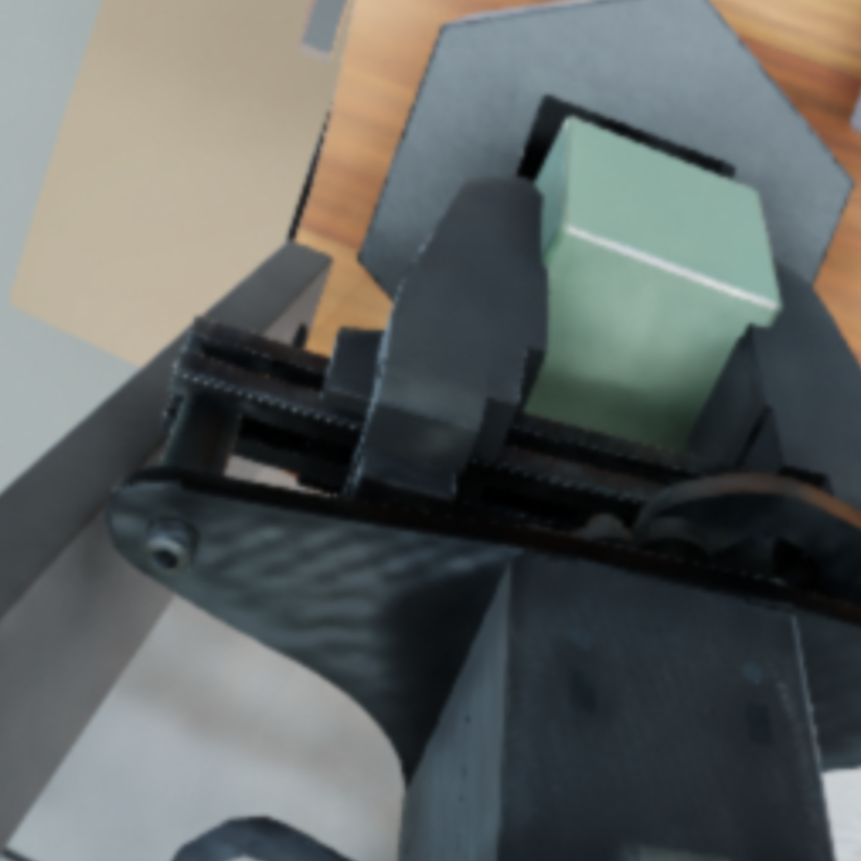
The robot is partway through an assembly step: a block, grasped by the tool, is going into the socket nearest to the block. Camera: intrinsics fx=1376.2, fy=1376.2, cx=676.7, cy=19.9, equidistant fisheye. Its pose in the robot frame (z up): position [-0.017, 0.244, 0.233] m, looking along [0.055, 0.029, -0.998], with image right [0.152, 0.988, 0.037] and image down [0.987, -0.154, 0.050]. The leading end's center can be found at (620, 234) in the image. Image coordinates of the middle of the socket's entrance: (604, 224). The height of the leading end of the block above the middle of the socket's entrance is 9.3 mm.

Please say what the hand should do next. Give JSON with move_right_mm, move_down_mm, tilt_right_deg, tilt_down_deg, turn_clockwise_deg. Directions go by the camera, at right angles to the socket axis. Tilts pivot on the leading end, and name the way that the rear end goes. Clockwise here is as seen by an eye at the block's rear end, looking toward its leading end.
{"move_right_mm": -2.4, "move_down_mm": 0.4, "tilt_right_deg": -1, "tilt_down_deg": -21, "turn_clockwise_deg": -4}
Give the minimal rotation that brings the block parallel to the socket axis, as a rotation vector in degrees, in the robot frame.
[-2, -21, 0]
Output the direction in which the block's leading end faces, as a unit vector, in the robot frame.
[-0.35, 0.04, -0.93]
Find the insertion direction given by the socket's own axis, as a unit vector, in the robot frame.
[0.00, 0.00, -1.00]
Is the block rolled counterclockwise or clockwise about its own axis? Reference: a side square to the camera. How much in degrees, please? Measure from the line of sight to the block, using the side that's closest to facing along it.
Clockwise, 26°
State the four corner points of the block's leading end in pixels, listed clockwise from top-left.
(567, 112), (759, 189), (668, 343), (485, 275)
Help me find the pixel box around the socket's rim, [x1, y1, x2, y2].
[473, 93, 737, 350]
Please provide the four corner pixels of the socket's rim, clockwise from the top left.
(543, 93), (737, 166), (663, 350), (473, 280)
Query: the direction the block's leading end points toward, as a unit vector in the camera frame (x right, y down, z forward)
[-0.05, -0.40, 0.91]
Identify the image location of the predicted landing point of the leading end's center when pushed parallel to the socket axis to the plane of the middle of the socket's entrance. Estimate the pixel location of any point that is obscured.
(620, 221)
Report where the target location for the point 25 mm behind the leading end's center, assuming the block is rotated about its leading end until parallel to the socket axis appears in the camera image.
(619, 275)
